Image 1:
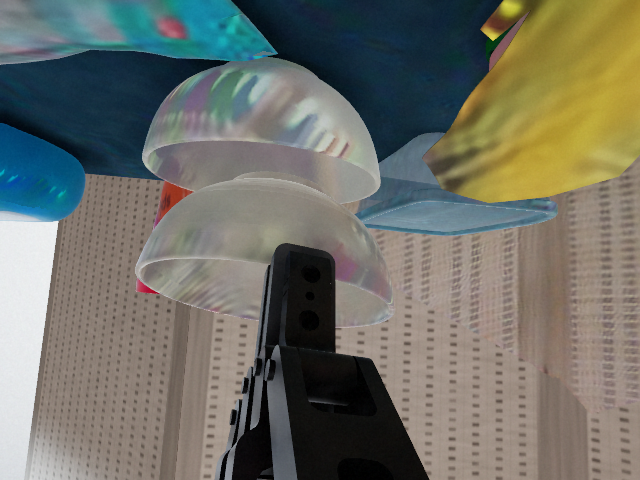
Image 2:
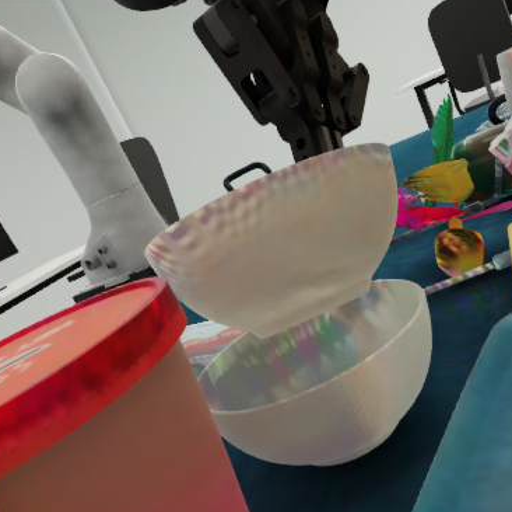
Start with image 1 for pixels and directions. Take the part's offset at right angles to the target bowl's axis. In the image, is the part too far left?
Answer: No
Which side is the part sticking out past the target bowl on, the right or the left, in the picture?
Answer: right
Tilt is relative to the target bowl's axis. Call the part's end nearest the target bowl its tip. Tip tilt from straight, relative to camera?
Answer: 15° away from the camera.
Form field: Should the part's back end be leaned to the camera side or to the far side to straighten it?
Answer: The back end should be leaned 15° to the far side.
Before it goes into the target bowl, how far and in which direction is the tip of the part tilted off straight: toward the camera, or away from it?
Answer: 15° away from the camera
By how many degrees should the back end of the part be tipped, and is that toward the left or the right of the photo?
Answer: 7°, toward the right.
